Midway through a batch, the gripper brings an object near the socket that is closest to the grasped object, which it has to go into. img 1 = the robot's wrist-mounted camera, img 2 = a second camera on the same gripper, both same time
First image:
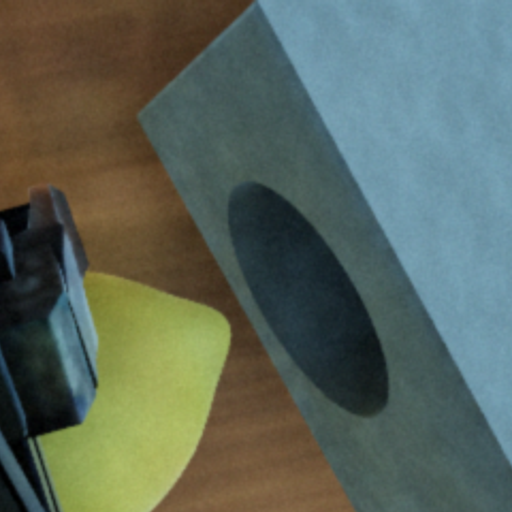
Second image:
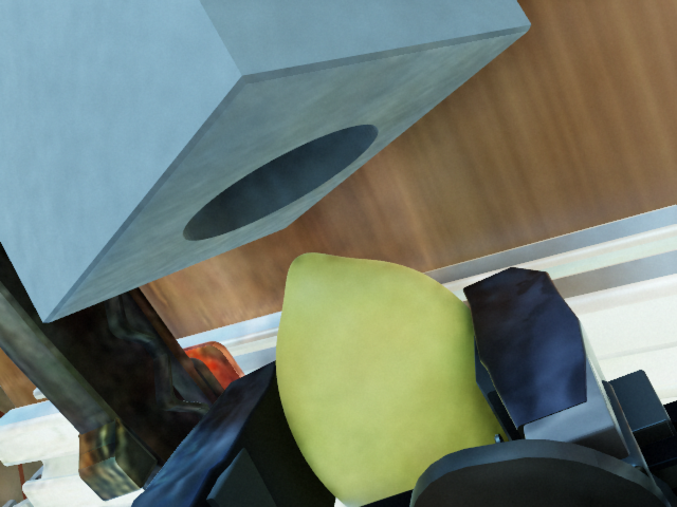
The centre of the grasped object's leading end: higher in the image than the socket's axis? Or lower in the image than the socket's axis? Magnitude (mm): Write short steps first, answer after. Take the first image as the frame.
Leading end at (227, 322), socket at (303, 301)
Gap along the axis ≈ 12.4 mm
Pushed straight in, it lands at (298, 280)
Its miss has a component of 21.0 px toward the top of the picture
Scale that way ≈ 6.88 px/mm
Offset = 21.0 / 6.88 = 3.1 mm
Answer: Higher, 3.1 mm

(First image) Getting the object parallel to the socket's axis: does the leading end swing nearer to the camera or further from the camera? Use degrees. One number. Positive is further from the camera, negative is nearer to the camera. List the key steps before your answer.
Leading end at (227, 322)
10 mm back along its center line: (165, 354)
If it were straight, that would be at (169, 356)
The difference has a component of 3.2 px further from the camera
At about 1.7 px/mm, that's 3.2 / 1.7 = 1.9 mm
Its rear end leans asin(1.9 / 10) = 11° that way, so its leading end points nearer to the camera
Answer: +11

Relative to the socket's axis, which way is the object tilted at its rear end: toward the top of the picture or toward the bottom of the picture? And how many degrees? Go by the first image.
Up, 4 degrees

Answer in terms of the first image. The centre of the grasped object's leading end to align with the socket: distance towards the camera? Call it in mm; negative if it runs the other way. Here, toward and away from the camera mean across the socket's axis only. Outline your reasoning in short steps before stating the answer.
The first image: leading end at (227, 322), socket at (303, 301)
The second image: leading end at (297, 257), socket at (282, 185)
Let g be the gap along the axis, d the offset away from the first image's camera, and s the offset downward in the first image
s ≈ -3.0 mm
In the first image it looks 10.7 mm out along the axis: 0.94 g + 0.34 d = 10.7
In the second image it looks -4.1 mm across the axis (right is positive): 0.81 d + 0.59 s = -4.1
Solving: g = 12.4 mm, d = -2.9 mm
Answer: -2.9

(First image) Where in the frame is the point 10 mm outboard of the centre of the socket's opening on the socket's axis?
(247, 335)

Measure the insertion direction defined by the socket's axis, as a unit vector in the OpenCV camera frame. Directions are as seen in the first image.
[0.84, -0.48, 0.25]

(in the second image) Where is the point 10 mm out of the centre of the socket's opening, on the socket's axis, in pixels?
(310, 233)

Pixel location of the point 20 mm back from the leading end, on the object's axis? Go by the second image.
(362, 345)

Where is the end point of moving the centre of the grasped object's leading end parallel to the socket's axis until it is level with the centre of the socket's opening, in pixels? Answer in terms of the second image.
(263, 197)

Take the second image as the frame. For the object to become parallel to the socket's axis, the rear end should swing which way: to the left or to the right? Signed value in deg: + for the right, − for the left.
-7

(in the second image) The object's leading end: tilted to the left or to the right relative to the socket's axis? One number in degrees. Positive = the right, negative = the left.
-7
